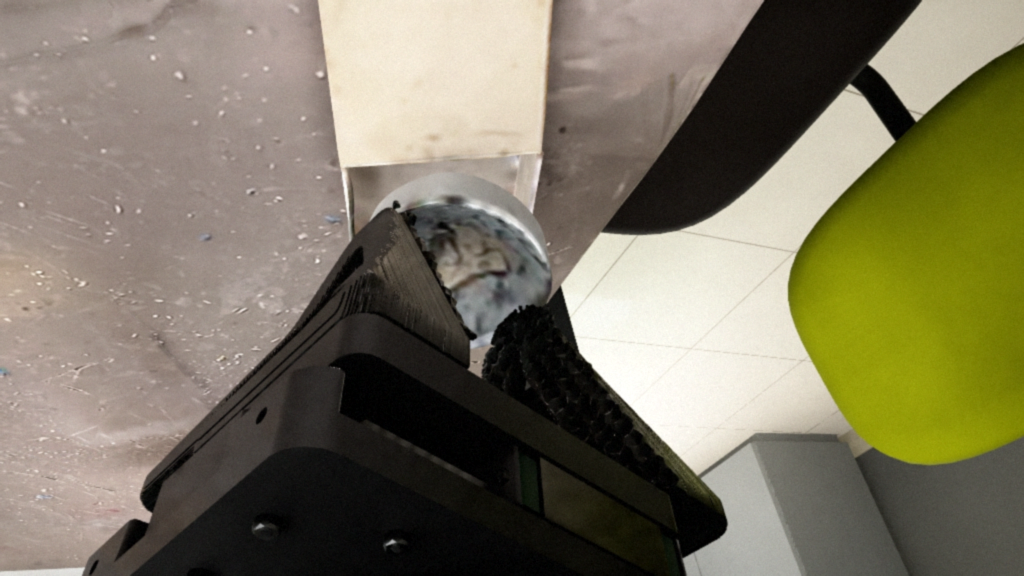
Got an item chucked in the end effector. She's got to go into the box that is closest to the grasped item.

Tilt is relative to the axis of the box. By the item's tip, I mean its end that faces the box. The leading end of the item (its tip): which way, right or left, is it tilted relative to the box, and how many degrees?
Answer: Right, 12°

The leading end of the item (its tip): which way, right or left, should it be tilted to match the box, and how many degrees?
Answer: Left, 12°

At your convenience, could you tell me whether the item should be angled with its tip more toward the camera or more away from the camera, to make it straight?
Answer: Toward

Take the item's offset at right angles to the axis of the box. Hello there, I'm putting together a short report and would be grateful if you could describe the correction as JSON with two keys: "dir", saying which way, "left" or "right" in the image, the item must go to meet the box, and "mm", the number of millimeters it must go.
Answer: {"dir": "left", "mm": 3.8}

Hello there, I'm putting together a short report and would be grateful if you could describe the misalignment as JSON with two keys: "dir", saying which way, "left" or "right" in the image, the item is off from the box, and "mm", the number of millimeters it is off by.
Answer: {"dir": "right", "mm": 3.8}

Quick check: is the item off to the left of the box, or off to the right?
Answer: It's off to the right.

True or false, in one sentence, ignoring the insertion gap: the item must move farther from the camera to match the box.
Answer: True, it must move farther from the camera.

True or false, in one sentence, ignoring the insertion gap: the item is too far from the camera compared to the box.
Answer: False, it is not too far from the camera.

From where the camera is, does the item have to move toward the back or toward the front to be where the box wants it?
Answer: back
